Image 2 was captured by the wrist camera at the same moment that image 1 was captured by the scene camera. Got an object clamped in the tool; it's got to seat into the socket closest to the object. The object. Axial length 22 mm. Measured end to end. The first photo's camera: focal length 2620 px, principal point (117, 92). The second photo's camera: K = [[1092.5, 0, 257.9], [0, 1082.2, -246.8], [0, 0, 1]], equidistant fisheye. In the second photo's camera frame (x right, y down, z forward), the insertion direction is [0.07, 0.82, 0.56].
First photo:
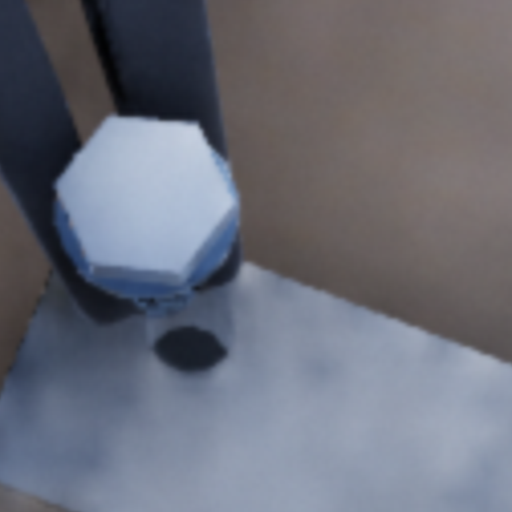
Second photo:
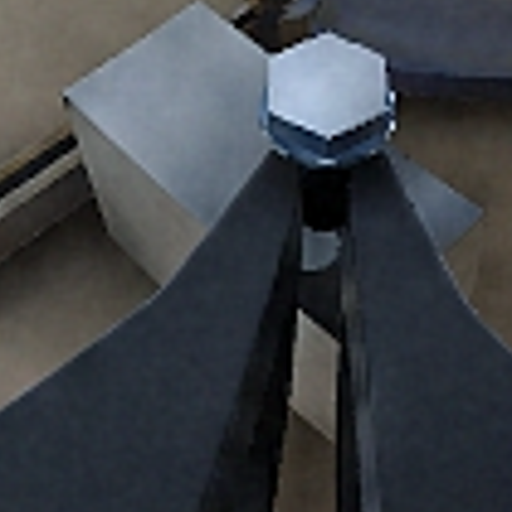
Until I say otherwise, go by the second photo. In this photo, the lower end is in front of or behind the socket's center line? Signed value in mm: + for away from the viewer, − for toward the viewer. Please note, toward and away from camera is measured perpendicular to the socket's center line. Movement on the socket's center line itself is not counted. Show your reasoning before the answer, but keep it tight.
The second photo: lower end at (324, 207), socket at (308, 244)
The first photo: lower end at (157, 280), socket at (191, 329)
Let g be the gap along the axis, d the offset away from the second photo's camera, and s the offset to the right in the second photo
s ≈ 1.9 mm
In the second photo it looks 3.7 mm out along the axis: 0.49 g + 0.87 d - 0.01 s = 3.7
In the first photo it looks 3.3 mm out along the axis: 0.23 g - 0.83 d - 0.5 s = 3.3
Solving: g = 11.2 mm, d = -2.0 mm
Answer: -2.0
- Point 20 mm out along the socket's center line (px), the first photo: (196, 261)
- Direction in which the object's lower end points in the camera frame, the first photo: [0.05, 0.33, 0.94]
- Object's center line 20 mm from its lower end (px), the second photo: (327, 94)
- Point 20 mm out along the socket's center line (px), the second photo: (301, 144)
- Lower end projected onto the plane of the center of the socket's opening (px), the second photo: (327, 258)
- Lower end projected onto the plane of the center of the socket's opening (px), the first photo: (156, 316)
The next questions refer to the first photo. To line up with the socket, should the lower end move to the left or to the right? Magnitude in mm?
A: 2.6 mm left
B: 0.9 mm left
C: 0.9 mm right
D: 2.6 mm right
D
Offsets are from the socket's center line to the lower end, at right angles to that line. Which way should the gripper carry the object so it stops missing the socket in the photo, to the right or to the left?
It should carry it to the right.
